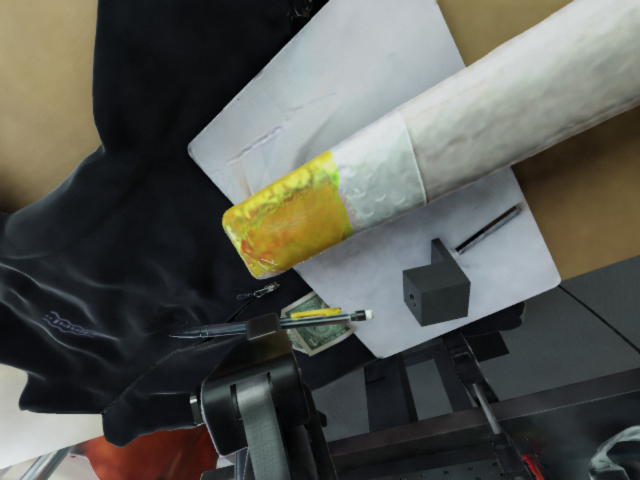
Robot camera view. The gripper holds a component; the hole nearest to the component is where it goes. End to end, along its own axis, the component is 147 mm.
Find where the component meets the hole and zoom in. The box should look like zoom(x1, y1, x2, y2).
zoom(330, 230, 470, 370)
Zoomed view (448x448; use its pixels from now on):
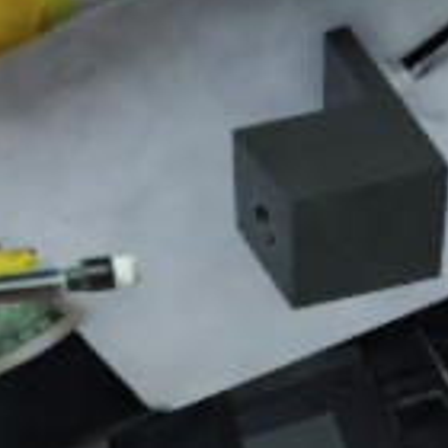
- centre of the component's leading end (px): (137, 269)
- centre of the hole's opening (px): (264, 224)
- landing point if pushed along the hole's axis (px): (275, 238)
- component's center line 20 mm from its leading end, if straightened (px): (48, 289)
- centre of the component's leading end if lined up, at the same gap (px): (130, 254)
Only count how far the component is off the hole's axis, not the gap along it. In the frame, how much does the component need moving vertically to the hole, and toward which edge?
3 mm, toward the top edge
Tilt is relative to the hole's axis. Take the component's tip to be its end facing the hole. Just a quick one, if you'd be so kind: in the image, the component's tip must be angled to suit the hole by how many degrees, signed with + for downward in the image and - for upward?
-6.0°
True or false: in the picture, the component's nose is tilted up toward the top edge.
False
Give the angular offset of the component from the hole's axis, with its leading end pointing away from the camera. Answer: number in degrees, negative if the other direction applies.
-2.0
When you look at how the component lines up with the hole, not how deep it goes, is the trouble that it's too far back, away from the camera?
No
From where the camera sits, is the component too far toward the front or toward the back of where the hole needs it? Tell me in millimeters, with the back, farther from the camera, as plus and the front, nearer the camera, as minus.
-4 mm
